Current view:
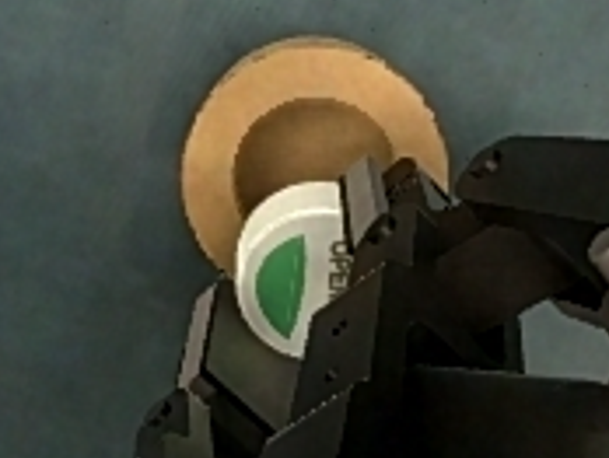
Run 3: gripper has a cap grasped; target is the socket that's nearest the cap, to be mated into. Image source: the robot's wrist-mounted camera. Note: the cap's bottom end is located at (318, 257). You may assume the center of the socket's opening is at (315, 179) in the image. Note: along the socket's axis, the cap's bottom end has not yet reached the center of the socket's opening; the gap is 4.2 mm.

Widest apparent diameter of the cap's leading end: 162 px
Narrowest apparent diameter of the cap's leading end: 147 px
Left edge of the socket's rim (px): (231, 181)
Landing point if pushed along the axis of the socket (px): (317, 252)
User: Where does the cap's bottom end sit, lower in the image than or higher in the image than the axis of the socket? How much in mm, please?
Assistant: Lower, 14.4 mm
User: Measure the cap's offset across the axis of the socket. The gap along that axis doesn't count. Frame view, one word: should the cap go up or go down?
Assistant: up
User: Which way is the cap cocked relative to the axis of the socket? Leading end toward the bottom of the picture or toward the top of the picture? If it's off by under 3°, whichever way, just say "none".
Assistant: Up
